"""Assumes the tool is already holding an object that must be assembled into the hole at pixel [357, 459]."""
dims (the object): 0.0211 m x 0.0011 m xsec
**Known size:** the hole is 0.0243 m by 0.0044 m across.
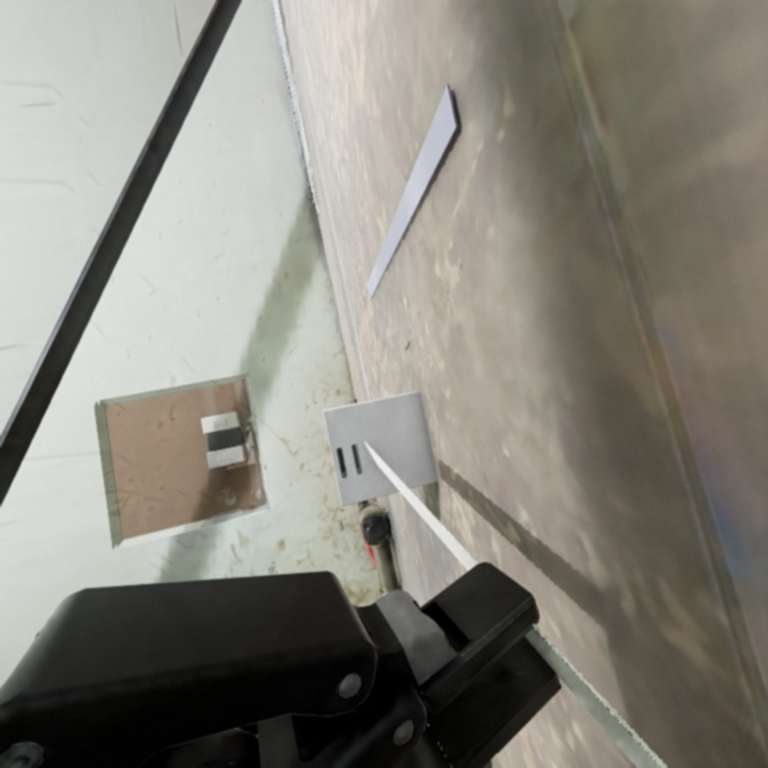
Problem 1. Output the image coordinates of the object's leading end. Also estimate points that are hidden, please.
x=371, y=453

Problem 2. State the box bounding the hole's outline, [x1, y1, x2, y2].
[351, 443, 362, 474]

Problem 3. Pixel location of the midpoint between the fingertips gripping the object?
x=520, y=616

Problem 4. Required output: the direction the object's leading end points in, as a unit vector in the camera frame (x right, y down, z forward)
[-0.30, -0.11, 0.95]

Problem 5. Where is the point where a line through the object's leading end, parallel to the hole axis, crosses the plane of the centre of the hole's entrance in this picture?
x=367, y=449

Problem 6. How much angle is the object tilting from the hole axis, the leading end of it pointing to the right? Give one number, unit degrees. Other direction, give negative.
-7

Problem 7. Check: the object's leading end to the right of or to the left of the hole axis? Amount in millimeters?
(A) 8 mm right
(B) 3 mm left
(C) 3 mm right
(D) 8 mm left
A

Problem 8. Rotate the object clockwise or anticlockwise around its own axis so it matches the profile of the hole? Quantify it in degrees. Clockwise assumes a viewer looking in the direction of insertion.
clockwise, 19 deg

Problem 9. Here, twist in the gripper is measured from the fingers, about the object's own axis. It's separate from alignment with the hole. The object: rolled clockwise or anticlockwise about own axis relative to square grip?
anticlockwise

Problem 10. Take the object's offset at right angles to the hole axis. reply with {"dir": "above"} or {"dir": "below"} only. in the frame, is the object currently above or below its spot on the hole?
{"dir": "above"}

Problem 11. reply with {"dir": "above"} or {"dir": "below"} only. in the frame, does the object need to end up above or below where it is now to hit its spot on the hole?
{"dir": "below"}

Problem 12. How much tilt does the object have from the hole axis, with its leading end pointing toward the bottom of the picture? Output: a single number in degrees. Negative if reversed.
-9

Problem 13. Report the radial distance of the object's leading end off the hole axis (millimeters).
11 mm
